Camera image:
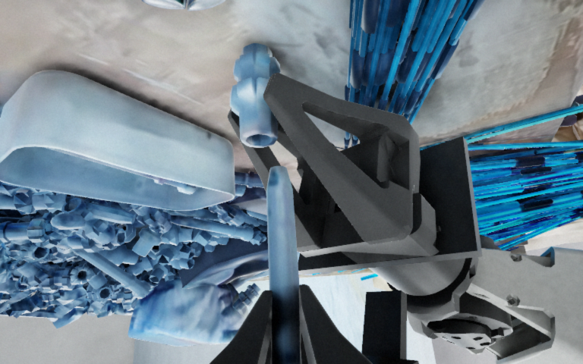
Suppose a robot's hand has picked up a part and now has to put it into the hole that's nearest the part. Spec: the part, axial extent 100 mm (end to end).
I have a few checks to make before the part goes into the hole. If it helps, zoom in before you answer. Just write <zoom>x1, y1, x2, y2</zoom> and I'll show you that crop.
<zoom>210, 100, 390, 280</zoom>
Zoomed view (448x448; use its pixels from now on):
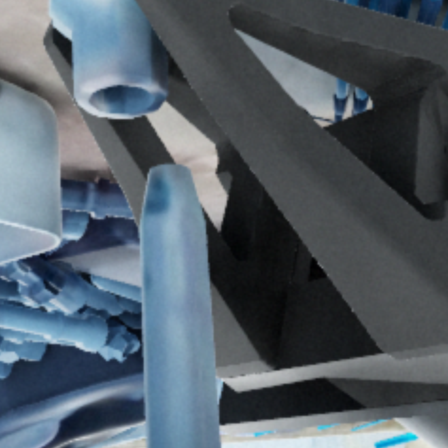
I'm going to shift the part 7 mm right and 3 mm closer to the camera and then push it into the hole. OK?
Not yet. That move goes the wrong way. Move the part 7 mm left and 3 mm closer to the camera. Then slide it straight in.
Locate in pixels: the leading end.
[169, 171]
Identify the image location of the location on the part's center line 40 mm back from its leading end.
[183, 430]
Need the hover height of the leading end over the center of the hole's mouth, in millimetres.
12 mm
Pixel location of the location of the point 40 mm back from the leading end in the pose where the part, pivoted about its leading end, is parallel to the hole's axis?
[184, 430]
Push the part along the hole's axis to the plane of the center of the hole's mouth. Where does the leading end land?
[165, 105]
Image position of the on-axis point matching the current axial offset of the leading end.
[124, 167]
